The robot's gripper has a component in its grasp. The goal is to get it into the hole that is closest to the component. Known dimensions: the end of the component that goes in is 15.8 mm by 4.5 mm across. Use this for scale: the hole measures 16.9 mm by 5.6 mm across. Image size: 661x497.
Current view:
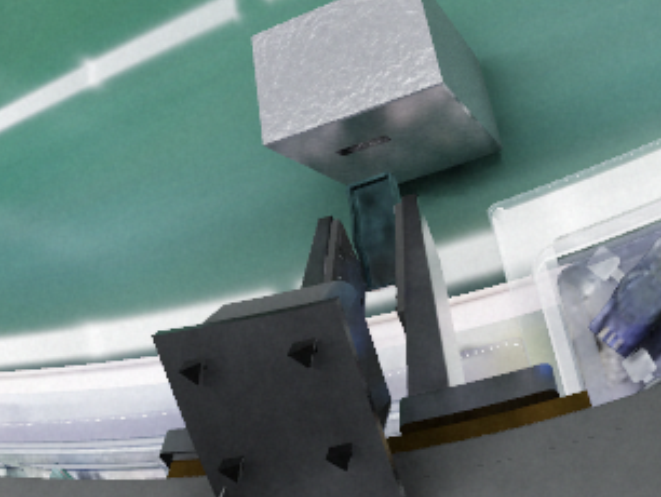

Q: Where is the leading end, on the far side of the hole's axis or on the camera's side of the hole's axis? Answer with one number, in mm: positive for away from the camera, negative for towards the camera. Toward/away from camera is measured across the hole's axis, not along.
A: 1.7

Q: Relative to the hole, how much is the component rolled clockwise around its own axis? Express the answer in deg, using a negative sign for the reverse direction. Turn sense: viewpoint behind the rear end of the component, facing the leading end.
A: -2
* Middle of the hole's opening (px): (363, 145)
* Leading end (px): (370, 179)
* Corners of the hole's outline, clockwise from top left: (334, 151), (385, 134), (392, 139), (343, 156)
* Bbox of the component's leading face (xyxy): [345, 170, 396, 188]
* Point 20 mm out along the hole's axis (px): (375, 208)
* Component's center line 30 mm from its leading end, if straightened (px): (389, 277)
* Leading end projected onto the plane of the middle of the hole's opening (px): (364, 147)
